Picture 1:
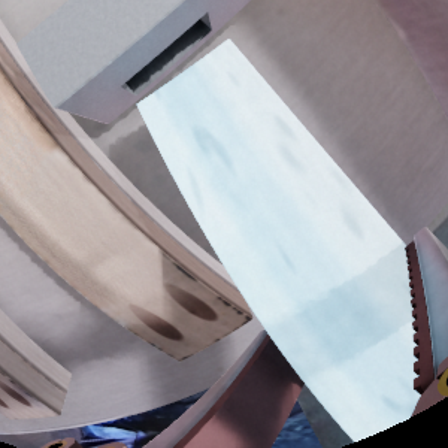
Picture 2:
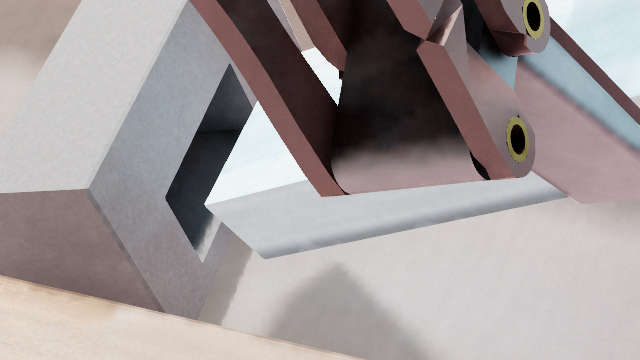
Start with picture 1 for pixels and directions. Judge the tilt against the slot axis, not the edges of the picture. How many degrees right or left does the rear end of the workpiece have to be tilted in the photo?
8.0° right.
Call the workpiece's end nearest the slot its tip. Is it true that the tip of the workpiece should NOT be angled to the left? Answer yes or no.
no
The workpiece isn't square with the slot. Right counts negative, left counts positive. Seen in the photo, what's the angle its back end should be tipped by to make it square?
-8.0°
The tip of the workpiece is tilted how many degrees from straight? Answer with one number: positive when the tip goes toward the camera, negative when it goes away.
-20.3°
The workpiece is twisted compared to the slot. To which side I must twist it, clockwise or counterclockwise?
Clockwise
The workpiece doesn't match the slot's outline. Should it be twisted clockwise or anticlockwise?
clockwise
